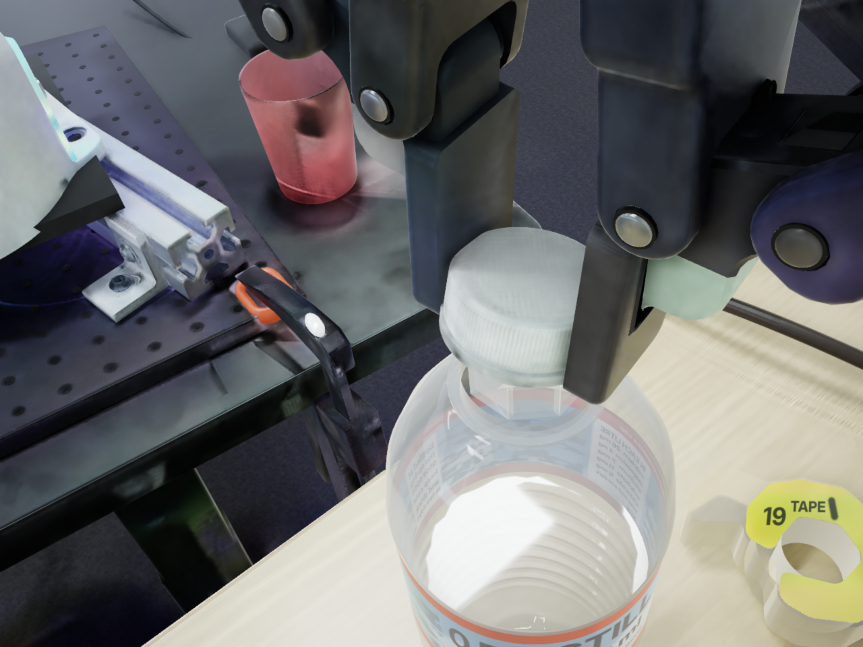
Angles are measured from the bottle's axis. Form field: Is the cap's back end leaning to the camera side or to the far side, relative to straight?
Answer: The back end leans 6.5° to the far side.
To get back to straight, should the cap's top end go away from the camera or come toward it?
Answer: Toward
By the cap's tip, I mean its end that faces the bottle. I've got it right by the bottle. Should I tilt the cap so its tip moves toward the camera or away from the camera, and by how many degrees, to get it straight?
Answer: Tip away from the camera, 6.5°
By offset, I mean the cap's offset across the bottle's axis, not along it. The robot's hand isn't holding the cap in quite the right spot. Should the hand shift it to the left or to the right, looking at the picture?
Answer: It should shift it to the right.
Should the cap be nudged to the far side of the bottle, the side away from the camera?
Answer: Yes
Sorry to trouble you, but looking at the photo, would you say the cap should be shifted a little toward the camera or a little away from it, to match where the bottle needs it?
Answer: away
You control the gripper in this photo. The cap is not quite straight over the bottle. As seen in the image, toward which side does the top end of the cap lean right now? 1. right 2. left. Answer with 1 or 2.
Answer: 1
